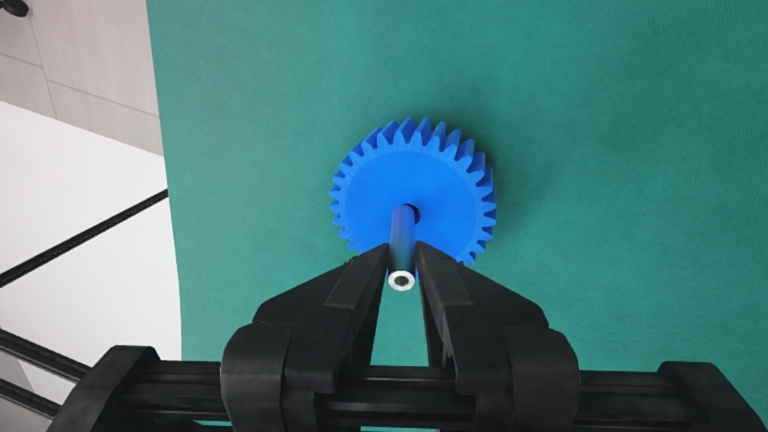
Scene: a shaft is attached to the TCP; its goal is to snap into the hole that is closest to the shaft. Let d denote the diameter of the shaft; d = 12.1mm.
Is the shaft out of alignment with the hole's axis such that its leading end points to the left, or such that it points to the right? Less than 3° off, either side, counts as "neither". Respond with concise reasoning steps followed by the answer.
Leading end at (403, 214)
50 mm back along its center line: (401, 275)
If it were straight, that would be at (379, 267)
The difference has a component of 23.2 px to the right
At about 2.35 px/mm, that's 23.2 / 2.35 = 9.9 mm
Its rear end leans asin(9.9 / 50) = 11° that way, so its leading end points to the left
Answer: left
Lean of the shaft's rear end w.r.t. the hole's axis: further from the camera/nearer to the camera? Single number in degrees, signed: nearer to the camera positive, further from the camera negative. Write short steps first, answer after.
Leading end at (403, 214)
50 mm back along its center line: (401, 275)
If it were straight, that would be at (379, 267)
The difference has a component of 0.1 px nearer to the camera
At about 1.82 px/mm, that's 0.1 / 1.82 = 0.1 mm
Its rear end leans asin(0.1 / 50) = 0° that way
Answer: 0
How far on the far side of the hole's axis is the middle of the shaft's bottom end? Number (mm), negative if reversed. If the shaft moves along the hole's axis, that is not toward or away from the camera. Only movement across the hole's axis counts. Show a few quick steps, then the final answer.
Leading end at (403, 214), hole at (407, 215)
Gap along the axis ≈ 9.3 mm
Pushed straight in, it lands at (406, 206)
Its miss has a component of 7.3 px nearer to the camera
Scale that way ≈ 1.52 px/mm
Offset = 7.3 / 1.52 = 4.8 mm
Answer: -4.8
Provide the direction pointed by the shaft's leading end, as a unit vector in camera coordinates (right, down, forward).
[0.06, -0.53, 0.84]
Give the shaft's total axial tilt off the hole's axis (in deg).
11
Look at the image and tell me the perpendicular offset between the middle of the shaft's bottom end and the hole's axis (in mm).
5.5
